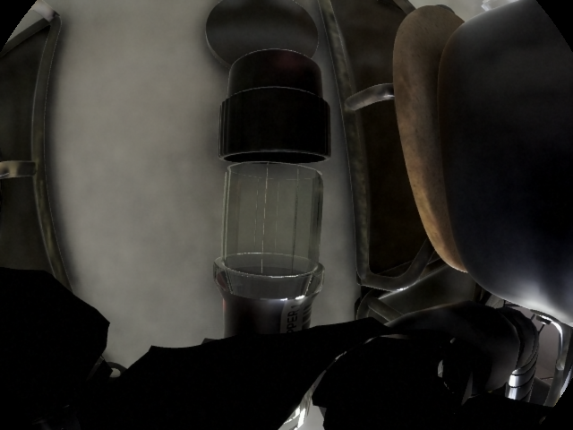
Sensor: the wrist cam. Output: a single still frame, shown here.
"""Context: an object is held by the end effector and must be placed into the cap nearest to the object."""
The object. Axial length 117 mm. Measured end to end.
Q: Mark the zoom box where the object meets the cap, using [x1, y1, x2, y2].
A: [160, 100, 450, 390]
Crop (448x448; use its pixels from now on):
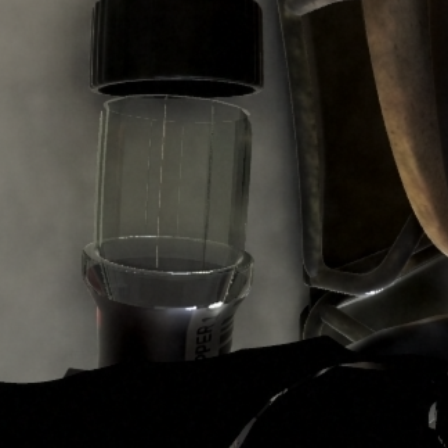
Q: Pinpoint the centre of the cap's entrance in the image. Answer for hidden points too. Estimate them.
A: x=176, y=90
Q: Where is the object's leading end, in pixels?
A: x=176, y=110
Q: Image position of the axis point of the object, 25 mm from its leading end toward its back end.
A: x=170, y=211
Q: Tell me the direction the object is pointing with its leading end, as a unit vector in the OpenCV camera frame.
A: [0.06, -1.00, -0.01]
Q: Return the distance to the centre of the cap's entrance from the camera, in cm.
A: 8.8 cm
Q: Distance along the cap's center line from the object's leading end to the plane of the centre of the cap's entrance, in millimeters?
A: 5.0 mm
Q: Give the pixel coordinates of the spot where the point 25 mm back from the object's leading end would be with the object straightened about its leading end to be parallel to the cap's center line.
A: x=176, y=210
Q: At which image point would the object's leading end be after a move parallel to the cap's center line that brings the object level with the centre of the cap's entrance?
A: x=176, y=90
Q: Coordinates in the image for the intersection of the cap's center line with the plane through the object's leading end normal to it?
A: x=176, y=110
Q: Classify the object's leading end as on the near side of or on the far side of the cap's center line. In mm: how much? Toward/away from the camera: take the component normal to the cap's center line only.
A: Hard to tell from this view: somewhere between 3.0 mm to the near side and 10.0 mm to the far side. I'd look again from closer, or from another side.
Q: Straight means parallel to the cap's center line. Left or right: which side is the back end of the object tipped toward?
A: Left
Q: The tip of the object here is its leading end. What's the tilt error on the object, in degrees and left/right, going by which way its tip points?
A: 3.6° right
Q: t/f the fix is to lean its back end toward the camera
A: false
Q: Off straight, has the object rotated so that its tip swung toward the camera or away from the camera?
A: Away from the camera
